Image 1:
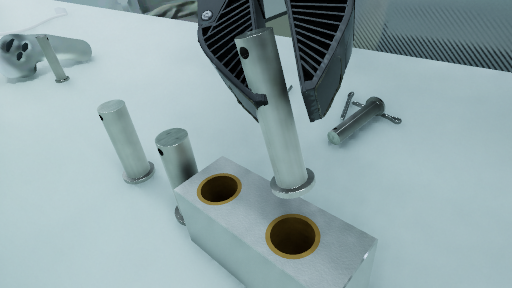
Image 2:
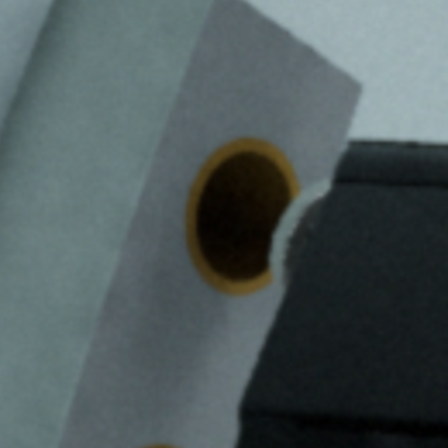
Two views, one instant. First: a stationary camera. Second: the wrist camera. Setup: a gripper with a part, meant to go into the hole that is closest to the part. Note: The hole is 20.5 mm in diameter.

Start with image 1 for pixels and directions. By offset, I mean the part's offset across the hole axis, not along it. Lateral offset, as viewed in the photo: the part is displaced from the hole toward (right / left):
Right

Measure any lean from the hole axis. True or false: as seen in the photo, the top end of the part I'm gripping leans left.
True

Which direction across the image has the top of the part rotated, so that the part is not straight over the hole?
Left

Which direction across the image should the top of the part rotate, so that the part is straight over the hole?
Right

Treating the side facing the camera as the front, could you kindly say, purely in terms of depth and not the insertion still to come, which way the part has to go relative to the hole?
Toward the front

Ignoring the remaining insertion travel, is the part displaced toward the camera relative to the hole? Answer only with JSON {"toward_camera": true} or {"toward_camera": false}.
{"toward_camera": false}

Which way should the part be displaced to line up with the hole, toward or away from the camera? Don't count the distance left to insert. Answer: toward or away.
toward

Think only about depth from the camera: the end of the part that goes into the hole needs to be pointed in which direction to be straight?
Away from the camera

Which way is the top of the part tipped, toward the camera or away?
away

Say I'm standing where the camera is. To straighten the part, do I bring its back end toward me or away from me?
Toward
